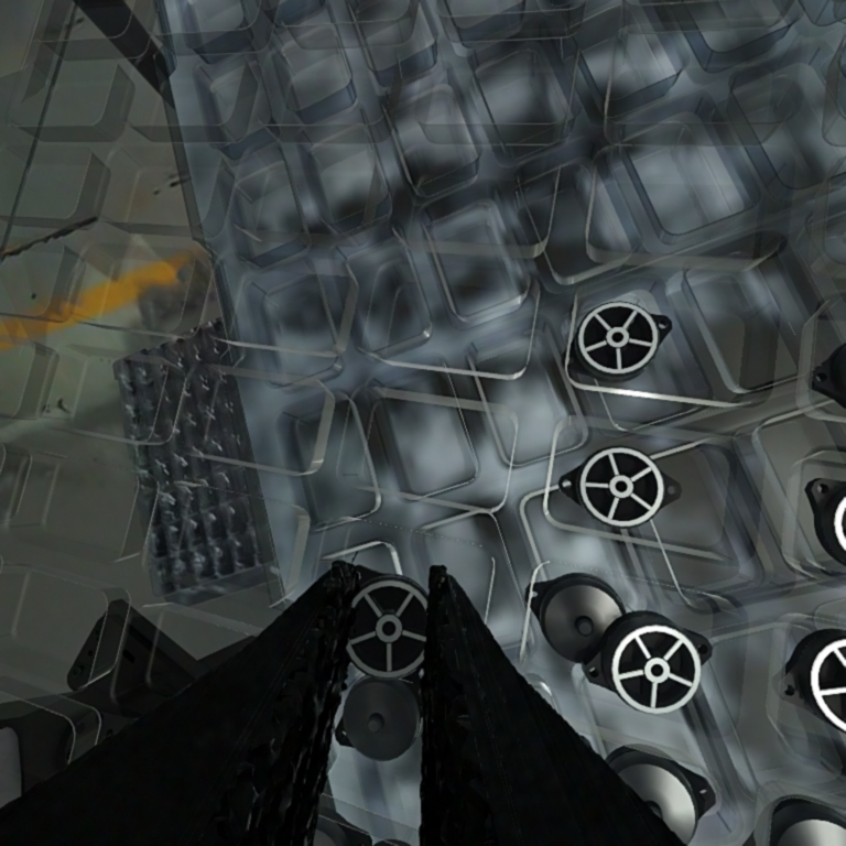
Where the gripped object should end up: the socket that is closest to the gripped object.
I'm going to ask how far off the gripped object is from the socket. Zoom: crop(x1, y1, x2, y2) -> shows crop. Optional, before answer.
crop(240, 420, 580, 760)
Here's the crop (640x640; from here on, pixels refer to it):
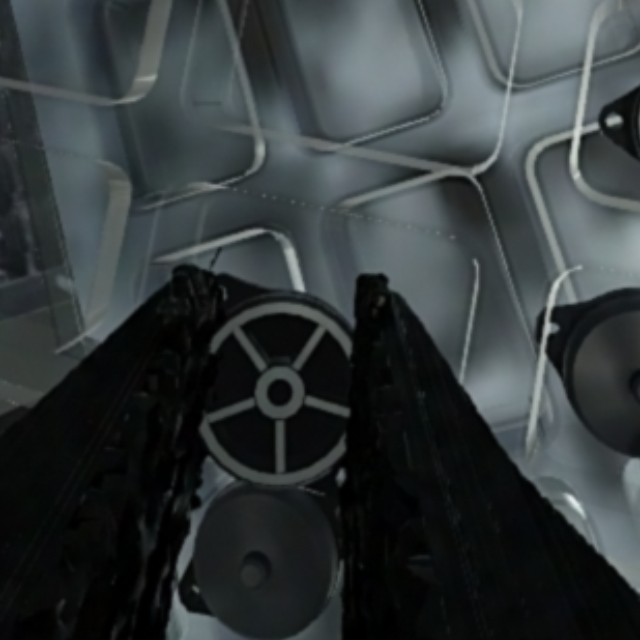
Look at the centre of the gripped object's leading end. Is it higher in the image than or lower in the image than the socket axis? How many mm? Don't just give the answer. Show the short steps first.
Leading end at (280, 380), socket at (300, 313)
Gap along the axis ≈ 13.6 mm
Pushed straight in, it lands at (312, 354)
Its miss has a component of 40.7 px down in the image
Scale that way ≈ 8.46 px/mm
Offset = 40.7 / 8.46 = 4.8 mm
Final answer: 4.8 mm lower
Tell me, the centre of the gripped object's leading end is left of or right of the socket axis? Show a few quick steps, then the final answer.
Leading end at (280, 380), socket at (300, 313)
Gap along the axis ≈ 13.6 mm
Pushed straight in, it lands at (312, 354)
Its miss has a component of 12.4 px right
Scale that way ≈ 7.83 px/mm
Offset = 12.4 / 7.83 = 1.6 mm
Final answer: right
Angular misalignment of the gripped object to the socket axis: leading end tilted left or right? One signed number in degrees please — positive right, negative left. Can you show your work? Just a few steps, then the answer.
Leading end at (280, 380)
10 mm back along its center line: (279, 399)
If it were straight, that would be at (250, 404)
The difference has a component of 27.2 px right
At about 9.76 px/mm, that's 27.2 / 9.76 = 2.8 mm
Its back end leans asin(2.8 / 10) = 16° that way, so its leading end points left
Final answer: -16
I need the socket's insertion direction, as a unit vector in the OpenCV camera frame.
[0.23, 0.16, 0.96]
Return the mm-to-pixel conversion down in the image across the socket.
8.4
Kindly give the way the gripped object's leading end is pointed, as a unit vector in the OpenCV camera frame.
[-0.05, 0.21, 0.98]
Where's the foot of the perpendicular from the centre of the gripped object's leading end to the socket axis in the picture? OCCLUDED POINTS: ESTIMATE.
(267, 333)
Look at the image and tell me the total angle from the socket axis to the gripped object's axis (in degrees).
16
